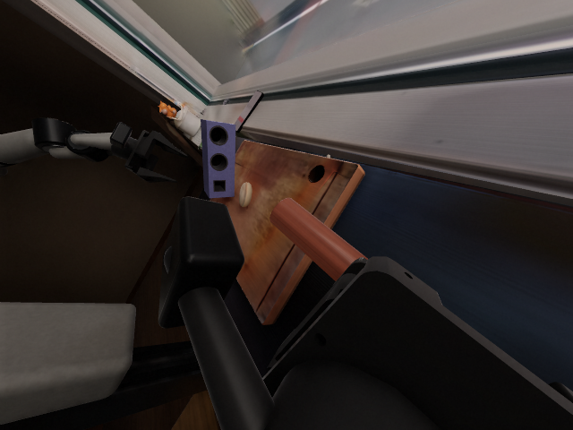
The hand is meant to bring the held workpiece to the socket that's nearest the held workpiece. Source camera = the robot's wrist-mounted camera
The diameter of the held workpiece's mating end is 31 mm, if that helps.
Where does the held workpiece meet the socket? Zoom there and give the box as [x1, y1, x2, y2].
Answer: [150, 90, 390, 330]
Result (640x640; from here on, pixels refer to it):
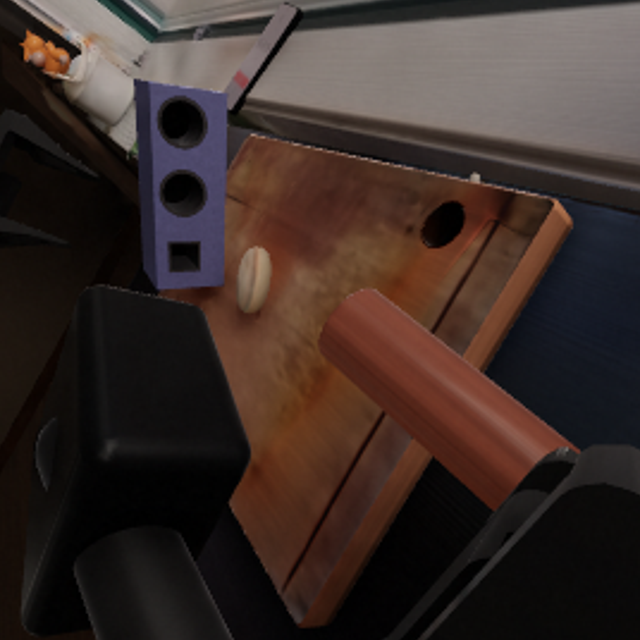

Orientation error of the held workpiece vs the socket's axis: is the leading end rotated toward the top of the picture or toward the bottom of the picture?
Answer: Up

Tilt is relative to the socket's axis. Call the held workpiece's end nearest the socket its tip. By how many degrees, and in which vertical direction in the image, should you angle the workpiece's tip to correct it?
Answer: 19° down

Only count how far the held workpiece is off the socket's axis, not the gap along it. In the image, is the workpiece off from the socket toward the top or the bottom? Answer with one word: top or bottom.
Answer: top
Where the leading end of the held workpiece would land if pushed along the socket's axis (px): (164, 177)

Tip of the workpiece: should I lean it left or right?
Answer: Right.

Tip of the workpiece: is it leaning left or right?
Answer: Left.
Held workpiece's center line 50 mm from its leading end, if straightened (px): (434, 389)
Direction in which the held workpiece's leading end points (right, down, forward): [-0.71, -0.60, 0.38]
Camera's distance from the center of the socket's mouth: 44.0 cm
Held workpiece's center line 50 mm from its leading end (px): (452, 409)
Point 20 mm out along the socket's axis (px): (190, 199)
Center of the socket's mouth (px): (183, 193)
